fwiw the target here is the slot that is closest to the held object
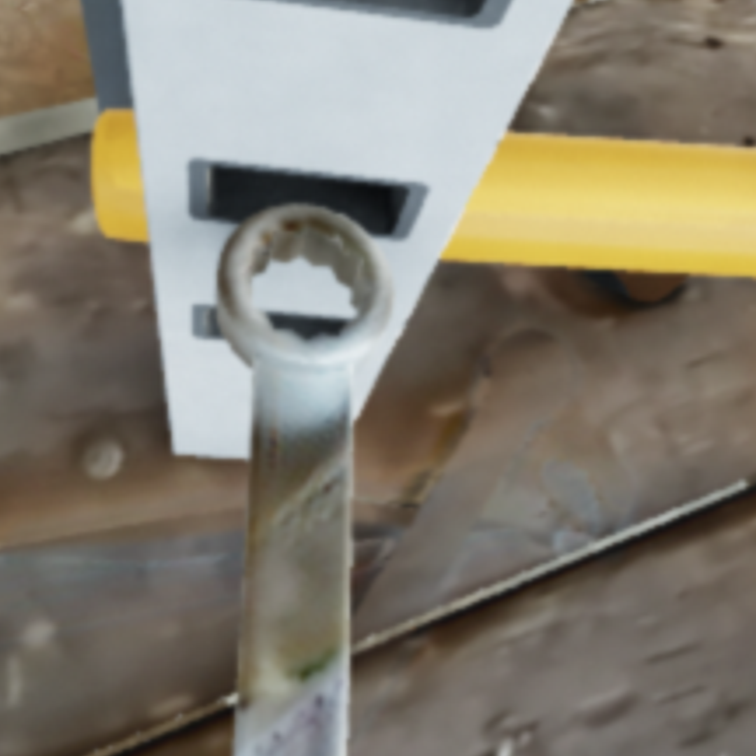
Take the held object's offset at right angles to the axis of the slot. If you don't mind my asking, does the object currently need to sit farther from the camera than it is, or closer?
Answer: closer
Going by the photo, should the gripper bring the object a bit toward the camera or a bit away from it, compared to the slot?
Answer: A bit toward the camera, 4 mm.
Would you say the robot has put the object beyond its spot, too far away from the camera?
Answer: Yes
